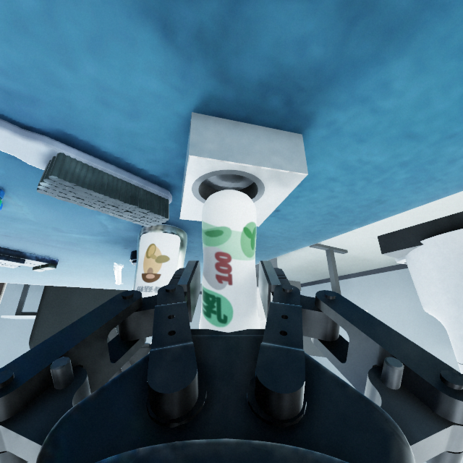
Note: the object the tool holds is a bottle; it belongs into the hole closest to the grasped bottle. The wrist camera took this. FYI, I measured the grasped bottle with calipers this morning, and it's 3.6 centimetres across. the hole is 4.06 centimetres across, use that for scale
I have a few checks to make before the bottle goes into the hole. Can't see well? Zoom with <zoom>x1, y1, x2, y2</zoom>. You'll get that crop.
<zoom>110, 130, 380, 400</zoom>
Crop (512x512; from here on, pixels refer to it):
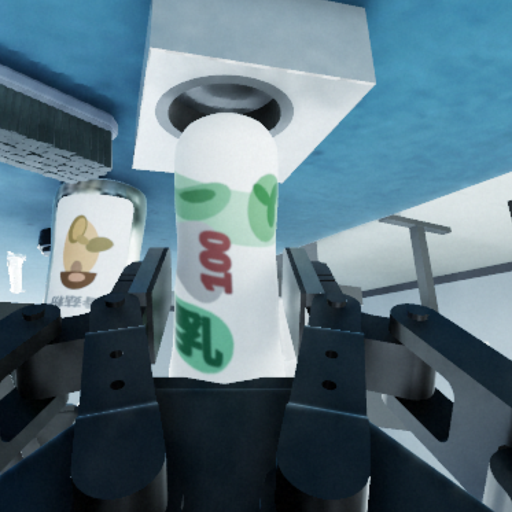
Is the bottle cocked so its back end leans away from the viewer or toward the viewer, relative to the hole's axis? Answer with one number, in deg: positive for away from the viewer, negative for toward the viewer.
7
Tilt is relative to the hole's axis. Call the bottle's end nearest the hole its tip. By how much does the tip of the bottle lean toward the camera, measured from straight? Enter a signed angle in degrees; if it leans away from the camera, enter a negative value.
7°
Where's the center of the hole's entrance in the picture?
[224, 116]
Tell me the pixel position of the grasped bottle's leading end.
[226, 122]
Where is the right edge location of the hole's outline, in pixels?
[280, 116]
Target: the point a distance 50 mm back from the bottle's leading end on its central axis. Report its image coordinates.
[226, 263]
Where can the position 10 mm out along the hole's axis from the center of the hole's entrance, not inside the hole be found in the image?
[224, 141]
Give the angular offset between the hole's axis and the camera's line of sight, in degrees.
59°
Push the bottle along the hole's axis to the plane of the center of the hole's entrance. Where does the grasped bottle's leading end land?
[225, 116]
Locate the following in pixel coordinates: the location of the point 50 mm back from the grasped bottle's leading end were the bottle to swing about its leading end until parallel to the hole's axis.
[226, 259]
